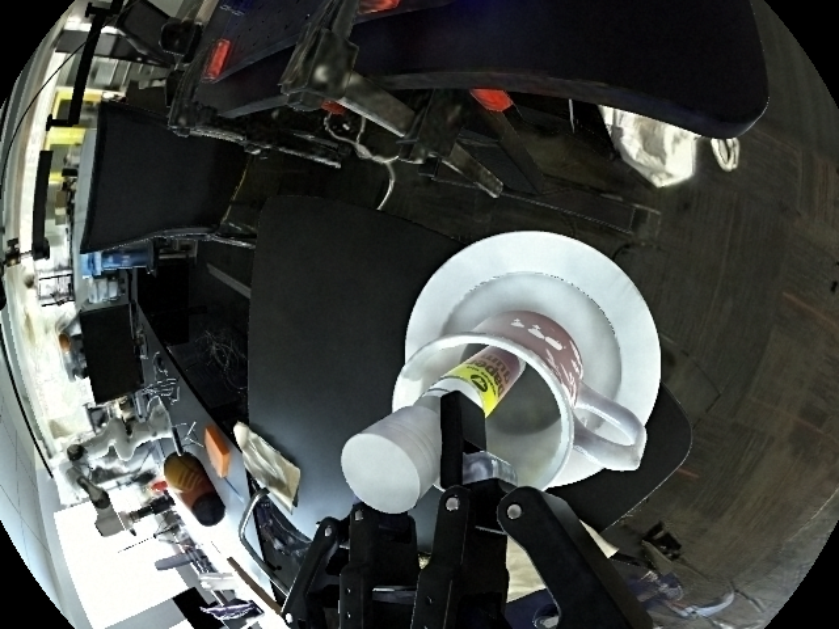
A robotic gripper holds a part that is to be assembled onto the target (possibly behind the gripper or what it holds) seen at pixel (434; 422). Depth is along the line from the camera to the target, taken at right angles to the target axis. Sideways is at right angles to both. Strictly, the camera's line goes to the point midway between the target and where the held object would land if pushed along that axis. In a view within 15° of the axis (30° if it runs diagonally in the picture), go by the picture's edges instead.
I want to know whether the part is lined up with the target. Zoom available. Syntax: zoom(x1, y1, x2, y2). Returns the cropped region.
zoom(340, 360, 490, 510)
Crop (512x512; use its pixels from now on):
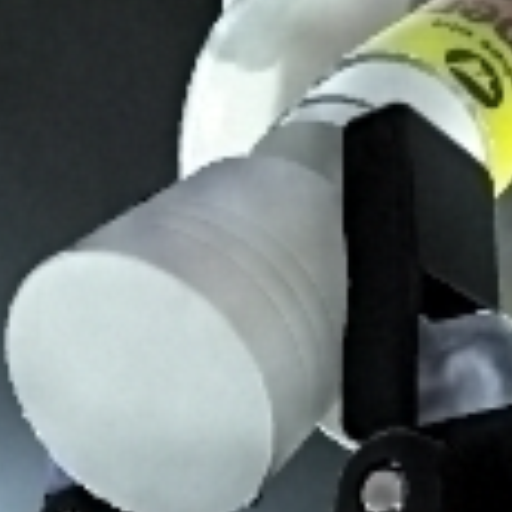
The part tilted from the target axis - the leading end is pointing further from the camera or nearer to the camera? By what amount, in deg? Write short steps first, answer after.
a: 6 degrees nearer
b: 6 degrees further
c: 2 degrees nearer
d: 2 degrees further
If it were straight, the part would be seen about 42° from end-on
It's seen about 36° from end-on
Its rear end leans 42 - 36 = 6° nearer to the camera, so its leading end points further from the camera
Answer: b
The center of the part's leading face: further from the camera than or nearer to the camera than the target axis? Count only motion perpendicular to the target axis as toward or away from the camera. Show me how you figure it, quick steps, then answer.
Leading end at x=270, y=277, target at x=322, y=213
Gap along the axis ≈ 12.0 mm
Pushed straight on, it lands at x=320, y=234
Its miss has a component of 15.8 px further from the camera
Scale that way ≈ 6.32 px/mm
Offset = 15.8 / 6.32 = 2.5 mm
Answer: Further
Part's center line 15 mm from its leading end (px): x=206, y=331
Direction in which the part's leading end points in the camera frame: [0.44, -0.05, 0.90]
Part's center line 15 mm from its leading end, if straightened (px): x=197, y=338
